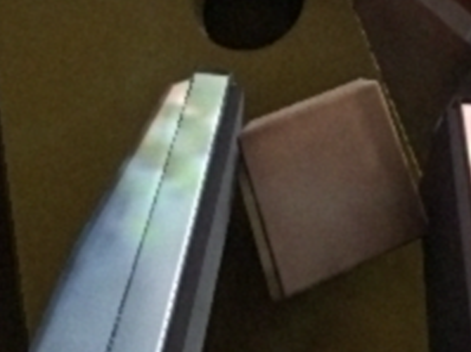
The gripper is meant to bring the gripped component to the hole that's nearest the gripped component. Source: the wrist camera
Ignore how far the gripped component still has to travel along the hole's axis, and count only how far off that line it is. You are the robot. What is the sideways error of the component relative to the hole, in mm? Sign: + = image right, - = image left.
+2 mm
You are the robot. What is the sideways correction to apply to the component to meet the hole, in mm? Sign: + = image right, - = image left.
-2 mm
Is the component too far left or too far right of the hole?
right
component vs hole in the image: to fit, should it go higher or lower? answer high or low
low
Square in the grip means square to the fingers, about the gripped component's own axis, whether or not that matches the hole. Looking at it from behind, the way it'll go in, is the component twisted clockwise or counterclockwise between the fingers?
counterclockwise
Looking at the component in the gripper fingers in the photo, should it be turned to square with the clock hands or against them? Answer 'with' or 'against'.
with
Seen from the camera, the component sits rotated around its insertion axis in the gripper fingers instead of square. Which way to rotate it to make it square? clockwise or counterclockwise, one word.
clockwise
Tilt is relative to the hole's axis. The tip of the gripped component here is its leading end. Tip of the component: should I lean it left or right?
Right.
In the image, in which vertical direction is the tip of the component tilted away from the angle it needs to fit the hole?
Up
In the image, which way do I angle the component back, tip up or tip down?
Tip down
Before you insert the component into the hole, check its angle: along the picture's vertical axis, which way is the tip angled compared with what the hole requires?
Up
